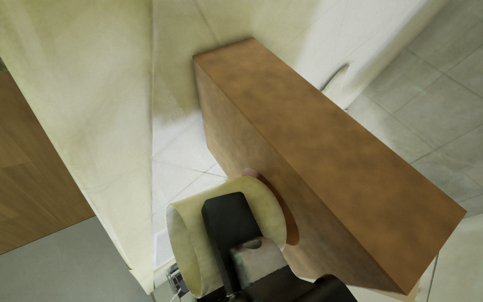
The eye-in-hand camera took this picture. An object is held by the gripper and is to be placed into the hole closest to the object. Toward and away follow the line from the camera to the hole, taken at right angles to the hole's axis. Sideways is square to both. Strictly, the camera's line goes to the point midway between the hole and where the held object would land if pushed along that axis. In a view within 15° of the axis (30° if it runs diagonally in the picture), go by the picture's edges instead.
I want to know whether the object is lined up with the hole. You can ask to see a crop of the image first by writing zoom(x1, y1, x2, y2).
zoom(100, 100, 300, 300)
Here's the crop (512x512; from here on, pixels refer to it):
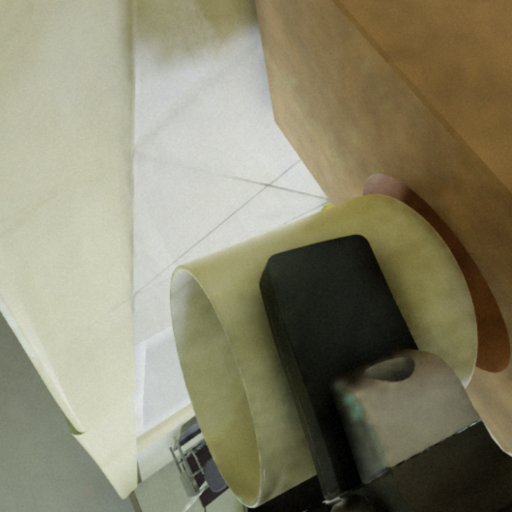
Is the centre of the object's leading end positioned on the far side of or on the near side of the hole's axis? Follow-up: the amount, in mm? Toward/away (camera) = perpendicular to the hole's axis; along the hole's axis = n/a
Near side, 0.9 mm
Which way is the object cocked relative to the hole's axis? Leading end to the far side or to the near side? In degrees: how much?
Far side, 20°
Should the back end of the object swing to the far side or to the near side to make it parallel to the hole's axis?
Far side
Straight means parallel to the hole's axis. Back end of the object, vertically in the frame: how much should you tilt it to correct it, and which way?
7°, down
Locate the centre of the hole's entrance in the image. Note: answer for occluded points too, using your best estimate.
(424, 271)
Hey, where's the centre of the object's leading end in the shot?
(395, 295)
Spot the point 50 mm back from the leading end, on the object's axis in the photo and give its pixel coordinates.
(218, 387)
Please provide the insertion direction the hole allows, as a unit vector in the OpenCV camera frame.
[0.82, -0.46, 0.34]
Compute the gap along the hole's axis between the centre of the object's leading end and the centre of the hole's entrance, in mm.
11.0 mm
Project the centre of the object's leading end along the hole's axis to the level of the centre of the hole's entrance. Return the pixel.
(426, 272)
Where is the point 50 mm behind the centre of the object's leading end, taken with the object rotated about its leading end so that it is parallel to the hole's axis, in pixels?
(227, 416)
